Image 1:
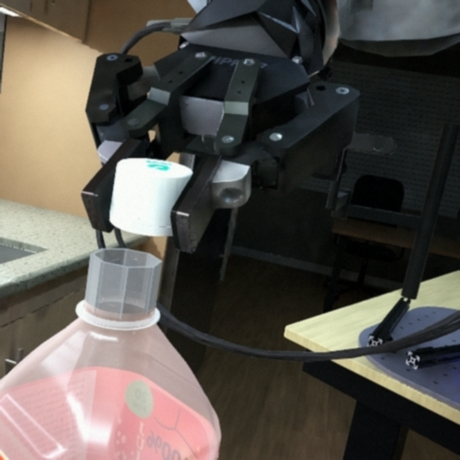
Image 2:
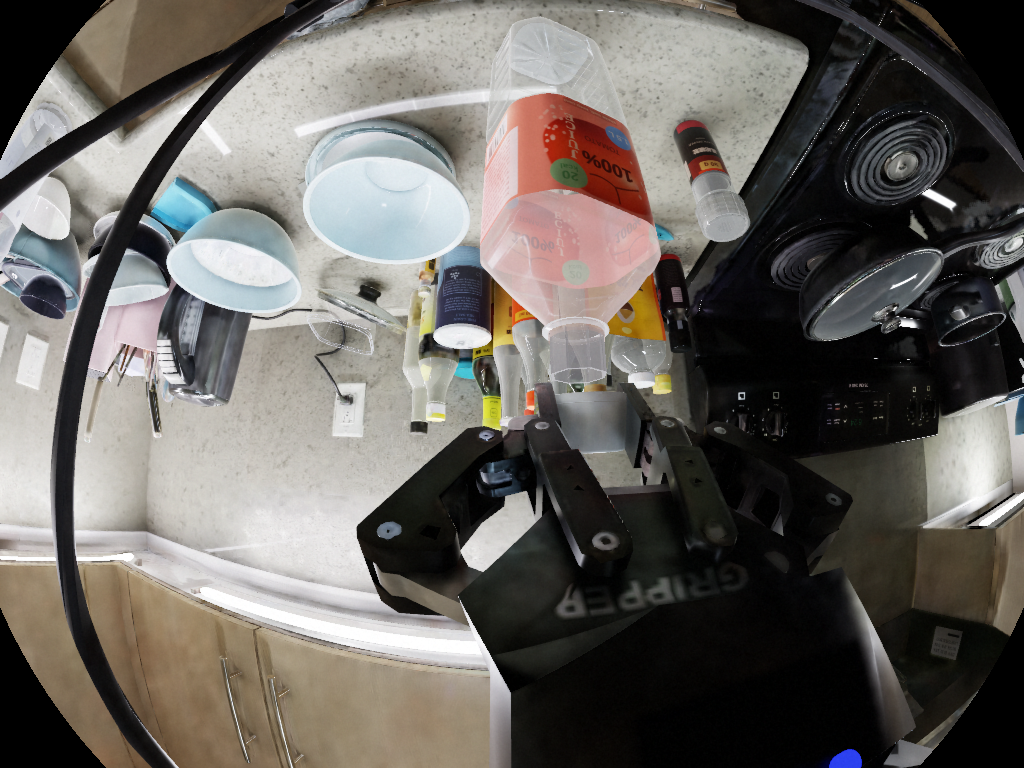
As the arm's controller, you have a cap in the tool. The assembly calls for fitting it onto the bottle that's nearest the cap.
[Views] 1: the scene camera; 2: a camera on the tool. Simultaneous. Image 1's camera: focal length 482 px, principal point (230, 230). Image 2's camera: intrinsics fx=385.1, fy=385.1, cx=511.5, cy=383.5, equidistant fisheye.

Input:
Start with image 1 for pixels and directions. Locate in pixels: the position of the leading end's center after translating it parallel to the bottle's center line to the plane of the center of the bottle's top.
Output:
(146, 252)

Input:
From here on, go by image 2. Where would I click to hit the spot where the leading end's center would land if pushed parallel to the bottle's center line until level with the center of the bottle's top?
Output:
(586, 367)

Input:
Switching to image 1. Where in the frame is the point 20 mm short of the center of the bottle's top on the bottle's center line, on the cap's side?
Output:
(134, 206)

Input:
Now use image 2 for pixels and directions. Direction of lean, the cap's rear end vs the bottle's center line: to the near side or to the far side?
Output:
far side

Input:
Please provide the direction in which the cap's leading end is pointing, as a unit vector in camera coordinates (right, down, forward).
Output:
[-0.02, -0.99, 0.13]

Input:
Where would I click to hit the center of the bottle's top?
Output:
(578, 376)

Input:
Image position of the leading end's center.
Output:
(588, 395)

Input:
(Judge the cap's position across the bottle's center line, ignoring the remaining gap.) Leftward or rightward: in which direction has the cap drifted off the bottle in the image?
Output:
Rightward

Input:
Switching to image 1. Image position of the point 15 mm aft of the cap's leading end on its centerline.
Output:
(154, 187)

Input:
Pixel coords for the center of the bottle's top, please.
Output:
(126, 257)

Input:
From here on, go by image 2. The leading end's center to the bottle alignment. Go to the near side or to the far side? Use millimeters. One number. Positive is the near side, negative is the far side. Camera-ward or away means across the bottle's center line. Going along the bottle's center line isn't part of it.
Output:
-13

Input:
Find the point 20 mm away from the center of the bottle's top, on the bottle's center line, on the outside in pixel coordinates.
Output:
(580, 418)

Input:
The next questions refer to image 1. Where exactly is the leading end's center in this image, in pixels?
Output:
(150, 222)

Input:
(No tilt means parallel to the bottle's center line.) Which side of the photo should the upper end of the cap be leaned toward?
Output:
The right.

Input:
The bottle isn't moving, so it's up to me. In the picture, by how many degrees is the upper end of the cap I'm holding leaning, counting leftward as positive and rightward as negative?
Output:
2°

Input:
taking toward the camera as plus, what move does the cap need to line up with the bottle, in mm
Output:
+12 mm

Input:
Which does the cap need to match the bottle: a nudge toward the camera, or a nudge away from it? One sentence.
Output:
It needs a nudge toward the camera.
